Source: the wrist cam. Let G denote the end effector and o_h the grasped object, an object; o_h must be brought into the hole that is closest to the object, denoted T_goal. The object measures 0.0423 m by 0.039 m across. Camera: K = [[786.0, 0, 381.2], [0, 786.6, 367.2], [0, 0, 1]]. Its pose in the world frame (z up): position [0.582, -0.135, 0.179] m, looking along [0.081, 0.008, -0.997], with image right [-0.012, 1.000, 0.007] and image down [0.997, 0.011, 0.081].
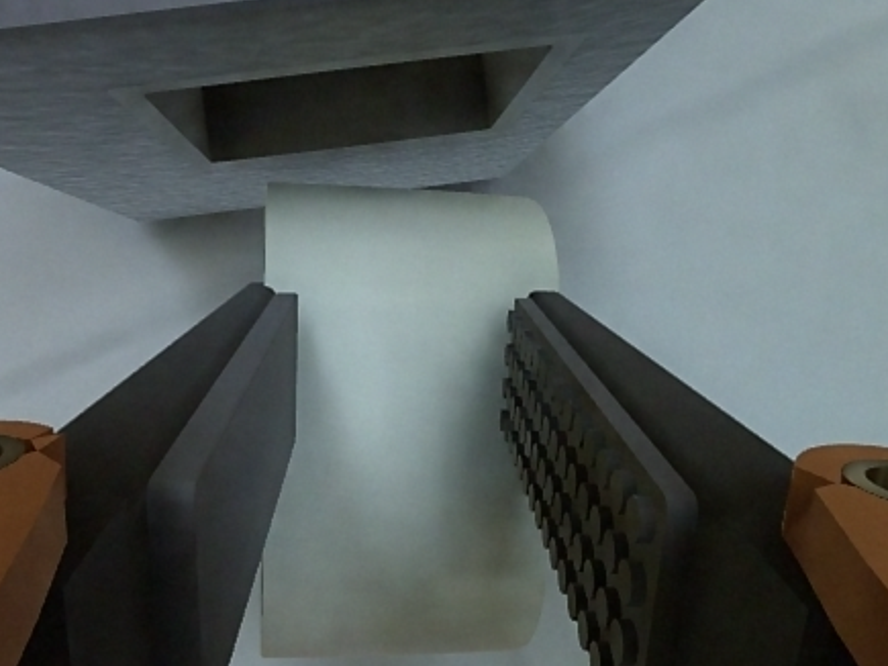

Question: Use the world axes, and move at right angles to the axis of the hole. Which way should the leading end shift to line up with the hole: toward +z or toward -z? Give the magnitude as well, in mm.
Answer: +z, 24.7 mm
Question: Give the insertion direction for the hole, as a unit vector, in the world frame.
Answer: [-0.99, -0.14, 0.00]
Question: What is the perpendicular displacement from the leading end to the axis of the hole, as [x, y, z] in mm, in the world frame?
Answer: [0.8, -5.9, 24.7]
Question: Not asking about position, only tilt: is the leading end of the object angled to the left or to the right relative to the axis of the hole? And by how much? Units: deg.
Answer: right, 9 deg
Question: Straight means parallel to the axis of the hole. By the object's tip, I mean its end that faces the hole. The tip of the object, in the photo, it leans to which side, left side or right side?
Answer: right
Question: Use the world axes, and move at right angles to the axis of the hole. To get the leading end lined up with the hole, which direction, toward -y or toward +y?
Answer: -y
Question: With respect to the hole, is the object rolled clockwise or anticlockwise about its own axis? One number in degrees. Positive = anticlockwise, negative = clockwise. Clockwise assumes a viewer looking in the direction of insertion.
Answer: -7
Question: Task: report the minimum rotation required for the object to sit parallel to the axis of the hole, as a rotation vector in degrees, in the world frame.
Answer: [0, 0, 9]
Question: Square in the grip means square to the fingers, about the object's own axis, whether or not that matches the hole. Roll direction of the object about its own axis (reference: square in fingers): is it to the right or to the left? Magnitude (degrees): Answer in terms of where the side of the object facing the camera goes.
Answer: right, 9 deg
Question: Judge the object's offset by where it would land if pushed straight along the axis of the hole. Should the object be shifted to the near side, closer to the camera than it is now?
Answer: Yes
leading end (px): (397, 190)
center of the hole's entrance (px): (350, 115)
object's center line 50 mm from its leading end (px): (388, 494)
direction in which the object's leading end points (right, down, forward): [0.03, -1.00, -0.09]
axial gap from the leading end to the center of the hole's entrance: 6.8 mm
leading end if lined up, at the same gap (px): (357, 168)
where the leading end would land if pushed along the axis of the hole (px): (392, 147)
